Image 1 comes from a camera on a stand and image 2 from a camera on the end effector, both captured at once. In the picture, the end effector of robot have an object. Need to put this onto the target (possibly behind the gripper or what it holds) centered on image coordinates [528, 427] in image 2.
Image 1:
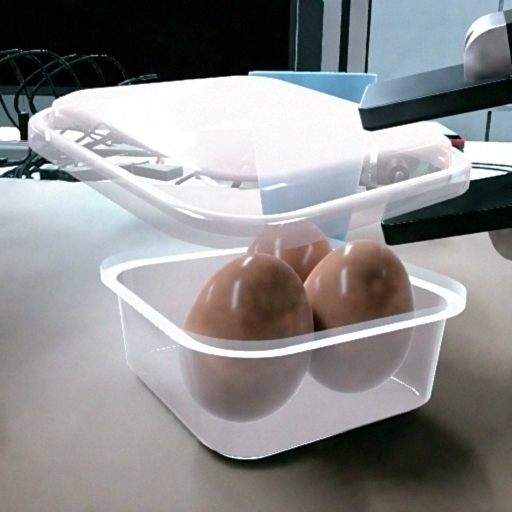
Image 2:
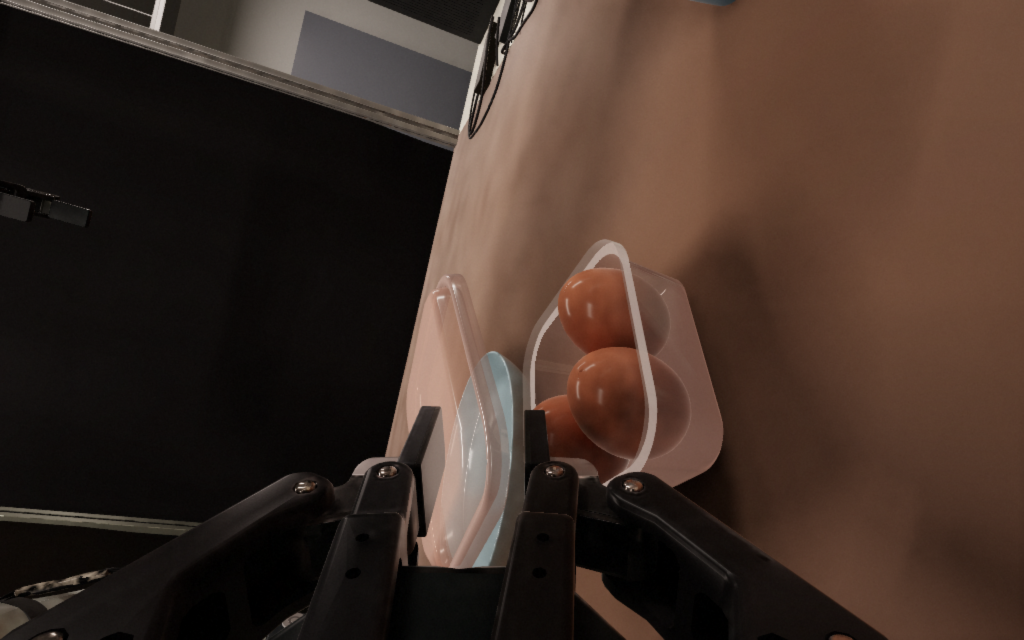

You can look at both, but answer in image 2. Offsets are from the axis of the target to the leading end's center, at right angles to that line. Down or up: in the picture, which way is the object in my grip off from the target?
down
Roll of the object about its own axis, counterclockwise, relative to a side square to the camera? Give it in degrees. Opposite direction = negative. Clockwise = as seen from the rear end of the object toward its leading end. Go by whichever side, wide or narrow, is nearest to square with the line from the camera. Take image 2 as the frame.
+33.0
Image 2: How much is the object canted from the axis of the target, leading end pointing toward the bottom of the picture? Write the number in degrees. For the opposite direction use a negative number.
-11.9
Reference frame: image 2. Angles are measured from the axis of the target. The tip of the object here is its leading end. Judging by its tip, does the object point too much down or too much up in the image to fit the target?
up
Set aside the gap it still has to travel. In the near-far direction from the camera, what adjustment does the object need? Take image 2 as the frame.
Move it nearer the camera.
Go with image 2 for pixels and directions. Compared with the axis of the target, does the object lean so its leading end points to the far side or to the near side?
Far side
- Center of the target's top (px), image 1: (258, 256)
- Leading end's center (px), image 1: (247, 155)
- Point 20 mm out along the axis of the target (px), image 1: (259, 190)
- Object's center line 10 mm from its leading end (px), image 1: (250, 121)
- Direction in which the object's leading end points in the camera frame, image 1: [-0.08, 0.89, 0.44]
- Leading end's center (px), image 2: (456, 423)
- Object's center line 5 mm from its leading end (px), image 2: (444, 424)
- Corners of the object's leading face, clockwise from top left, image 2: (457, 251), (522, 478), (454, 598), (423, 395)
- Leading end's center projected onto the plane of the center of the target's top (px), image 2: (524, 433)
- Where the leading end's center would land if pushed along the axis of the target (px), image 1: (246, 258)
